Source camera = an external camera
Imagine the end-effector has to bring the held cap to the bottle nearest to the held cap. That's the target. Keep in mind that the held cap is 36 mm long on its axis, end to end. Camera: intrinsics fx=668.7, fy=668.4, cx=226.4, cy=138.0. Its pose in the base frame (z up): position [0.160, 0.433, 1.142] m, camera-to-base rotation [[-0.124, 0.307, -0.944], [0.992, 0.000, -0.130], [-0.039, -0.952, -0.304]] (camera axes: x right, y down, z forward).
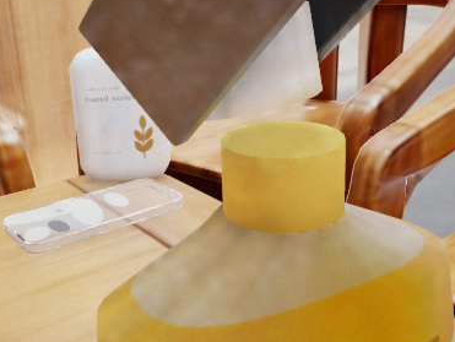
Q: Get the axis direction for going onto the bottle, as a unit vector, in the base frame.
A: [0.00, 0.00, -1.00]
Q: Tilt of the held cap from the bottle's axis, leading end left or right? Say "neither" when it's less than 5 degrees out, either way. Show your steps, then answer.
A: Leading end at (246,100)
10 mm back along its center line: (237,52)
If it were straight, that would be at (245,51)
The difference has a component of 7.5 px left
At about 5.03 px/mm, that's 7.5 / 5.03 = 1.5 mm
Its top leans asin(1.5 / 10) = 9° that way, so its leading end points right
Answer: Right
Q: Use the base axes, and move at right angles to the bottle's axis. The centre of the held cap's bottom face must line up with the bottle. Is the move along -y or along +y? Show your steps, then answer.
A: Move right ≈ 7.1 mm, along [-0.08, 1.00, 0.00]
Move to the far side ≈ -3.1 mm, along [-1.00, -0.08, 0.00]
y: 7.1 × 1.0 + -3.1 × -0.08 = 7.3 mm
Answer: +y
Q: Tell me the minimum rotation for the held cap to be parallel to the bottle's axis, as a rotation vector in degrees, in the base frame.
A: [-9, 3, 0]
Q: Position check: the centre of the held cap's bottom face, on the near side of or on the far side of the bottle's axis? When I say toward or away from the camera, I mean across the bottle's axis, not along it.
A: Far side
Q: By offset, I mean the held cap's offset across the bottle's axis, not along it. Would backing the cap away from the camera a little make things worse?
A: Yes
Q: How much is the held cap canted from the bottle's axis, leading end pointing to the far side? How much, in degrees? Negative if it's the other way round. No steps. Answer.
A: -4
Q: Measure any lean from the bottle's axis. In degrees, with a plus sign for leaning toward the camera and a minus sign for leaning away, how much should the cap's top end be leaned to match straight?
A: +4°
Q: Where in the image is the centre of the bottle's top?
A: (282,137)
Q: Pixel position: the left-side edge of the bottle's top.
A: (219,139)
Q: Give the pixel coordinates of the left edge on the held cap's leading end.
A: (171,113)
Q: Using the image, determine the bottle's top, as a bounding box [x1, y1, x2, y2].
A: [221, 120, 345, 158]
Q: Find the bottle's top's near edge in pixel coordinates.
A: (284,158)
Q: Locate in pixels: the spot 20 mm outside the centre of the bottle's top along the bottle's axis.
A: (281,38)
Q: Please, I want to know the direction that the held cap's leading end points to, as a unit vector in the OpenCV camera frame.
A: [0.18, 0.96, 0.22]
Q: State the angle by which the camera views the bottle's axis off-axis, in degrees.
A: 72
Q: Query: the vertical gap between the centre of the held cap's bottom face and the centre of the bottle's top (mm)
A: 7.1
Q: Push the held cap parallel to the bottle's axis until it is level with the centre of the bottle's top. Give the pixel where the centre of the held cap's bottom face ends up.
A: (247,134)
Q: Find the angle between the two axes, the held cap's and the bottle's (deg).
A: 9
